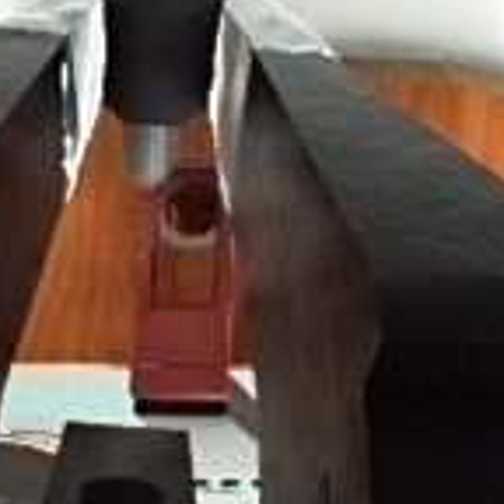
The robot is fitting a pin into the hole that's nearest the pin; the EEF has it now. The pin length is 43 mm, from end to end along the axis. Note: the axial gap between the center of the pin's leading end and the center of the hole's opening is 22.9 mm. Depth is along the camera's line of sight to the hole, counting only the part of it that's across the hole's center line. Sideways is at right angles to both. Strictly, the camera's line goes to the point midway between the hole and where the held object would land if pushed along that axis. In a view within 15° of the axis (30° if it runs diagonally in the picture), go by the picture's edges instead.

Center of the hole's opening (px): (187, 237)
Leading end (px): (147, 175)
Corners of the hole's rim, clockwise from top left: (162, 174), (219, 171), (212, 305), (152, 306)
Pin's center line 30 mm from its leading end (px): (157, 41)
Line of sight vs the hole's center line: 24 deg
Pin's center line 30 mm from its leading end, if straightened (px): (93, 80)
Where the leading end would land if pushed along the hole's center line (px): (178, 229)

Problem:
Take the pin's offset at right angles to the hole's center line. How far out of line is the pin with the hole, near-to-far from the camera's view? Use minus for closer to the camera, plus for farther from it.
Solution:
+2.1 mm

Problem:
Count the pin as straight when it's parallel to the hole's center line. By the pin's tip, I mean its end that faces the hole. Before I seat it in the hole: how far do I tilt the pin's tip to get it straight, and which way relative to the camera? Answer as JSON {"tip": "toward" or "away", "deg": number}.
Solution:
{"tip": "away", "deg": 3}
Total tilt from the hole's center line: 20 deg
